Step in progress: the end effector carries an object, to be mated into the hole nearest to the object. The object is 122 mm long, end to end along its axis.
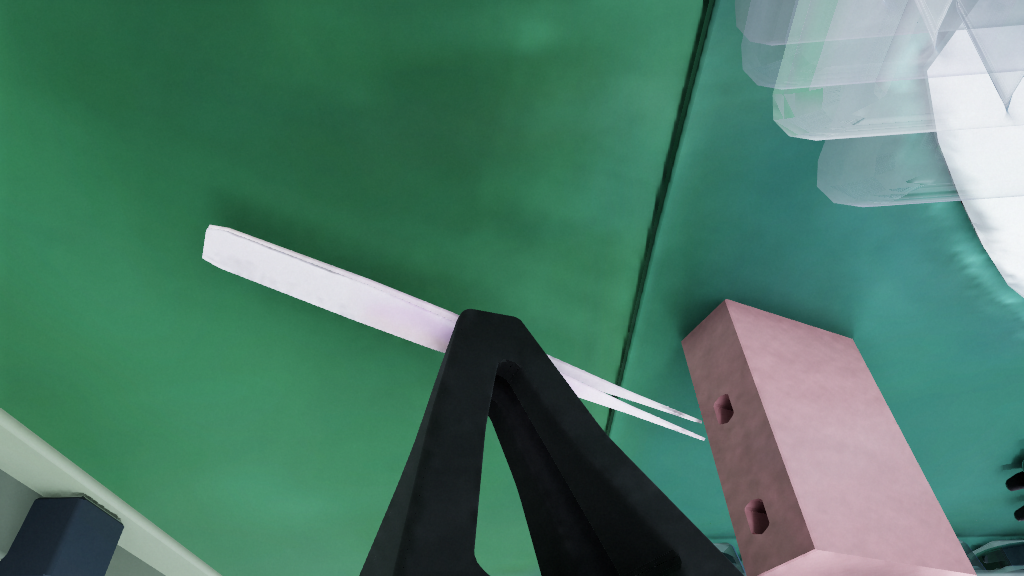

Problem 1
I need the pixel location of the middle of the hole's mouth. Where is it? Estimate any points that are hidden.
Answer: (723, 409)
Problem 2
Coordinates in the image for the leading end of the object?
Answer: (702, 430)
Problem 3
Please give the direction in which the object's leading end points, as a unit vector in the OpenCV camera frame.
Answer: [0.90, 0.37, 0.24]
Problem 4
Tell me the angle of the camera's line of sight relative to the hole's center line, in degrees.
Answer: 50
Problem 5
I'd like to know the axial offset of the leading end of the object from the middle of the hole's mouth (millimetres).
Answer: 6.6
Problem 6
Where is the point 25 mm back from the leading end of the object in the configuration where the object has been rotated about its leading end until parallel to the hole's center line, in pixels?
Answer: (617, 411)
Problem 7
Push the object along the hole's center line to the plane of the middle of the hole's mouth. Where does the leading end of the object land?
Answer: (723, 435)
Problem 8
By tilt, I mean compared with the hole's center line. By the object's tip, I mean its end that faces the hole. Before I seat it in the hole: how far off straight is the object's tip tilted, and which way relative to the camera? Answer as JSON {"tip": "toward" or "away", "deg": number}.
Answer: {"tip": "toward", "deg": 4}
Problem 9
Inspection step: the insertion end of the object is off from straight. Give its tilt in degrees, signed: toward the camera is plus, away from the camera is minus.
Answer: 4°
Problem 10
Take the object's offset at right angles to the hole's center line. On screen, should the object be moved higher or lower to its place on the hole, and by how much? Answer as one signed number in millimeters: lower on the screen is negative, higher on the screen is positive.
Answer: +6.4 mm
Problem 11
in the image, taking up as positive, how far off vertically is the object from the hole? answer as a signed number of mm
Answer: -6.4 mm
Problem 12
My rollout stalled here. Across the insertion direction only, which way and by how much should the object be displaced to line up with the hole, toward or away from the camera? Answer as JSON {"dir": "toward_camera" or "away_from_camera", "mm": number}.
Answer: {"dir": "away_from_camera", "mm": 1.7}
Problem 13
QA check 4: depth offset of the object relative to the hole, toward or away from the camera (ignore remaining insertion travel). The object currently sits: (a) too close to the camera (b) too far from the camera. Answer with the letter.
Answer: a
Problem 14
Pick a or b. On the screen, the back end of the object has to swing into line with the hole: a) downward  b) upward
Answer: a
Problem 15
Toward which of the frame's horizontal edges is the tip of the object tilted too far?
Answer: Toward the bottom edge
